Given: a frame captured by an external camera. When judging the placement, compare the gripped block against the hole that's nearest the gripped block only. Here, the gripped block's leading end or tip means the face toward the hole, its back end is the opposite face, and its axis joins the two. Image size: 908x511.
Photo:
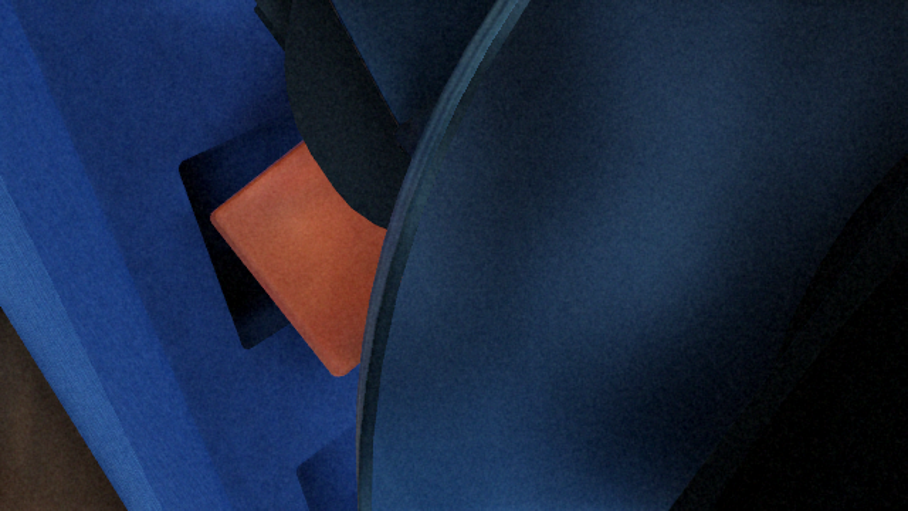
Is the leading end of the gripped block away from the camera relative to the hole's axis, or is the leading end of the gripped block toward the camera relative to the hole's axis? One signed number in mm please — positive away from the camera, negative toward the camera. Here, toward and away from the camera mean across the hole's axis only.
0.3
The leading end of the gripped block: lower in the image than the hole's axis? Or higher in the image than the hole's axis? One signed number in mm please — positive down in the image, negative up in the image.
0.1
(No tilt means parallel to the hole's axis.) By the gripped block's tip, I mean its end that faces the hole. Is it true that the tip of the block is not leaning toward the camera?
Yes
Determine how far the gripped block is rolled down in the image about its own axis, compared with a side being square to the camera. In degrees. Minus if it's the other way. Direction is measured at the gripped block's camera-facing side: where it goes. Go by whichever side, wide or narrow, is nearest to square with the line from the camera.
14
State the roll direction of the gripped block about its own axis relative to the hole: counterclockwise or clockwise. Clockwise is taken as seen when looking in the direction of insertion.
Counterclockwise
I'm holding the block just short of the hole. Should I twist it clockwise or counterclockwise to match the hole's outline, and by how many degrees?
Clockwise, 10 degrees.
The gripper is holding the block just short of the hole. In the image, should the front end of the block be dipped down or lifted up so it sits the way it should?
up
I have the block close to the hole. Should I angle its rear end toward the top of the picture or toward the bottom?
Bottom
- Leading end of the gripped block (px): (396, 186)
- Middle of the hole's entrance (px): (362, 180)
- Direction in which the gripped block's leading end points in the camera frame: [-0.57, 0.19, 0.80]
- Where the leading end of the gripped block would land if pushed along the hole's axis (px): (363, 181)
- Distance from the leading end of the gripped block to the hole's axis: 0.3 mm
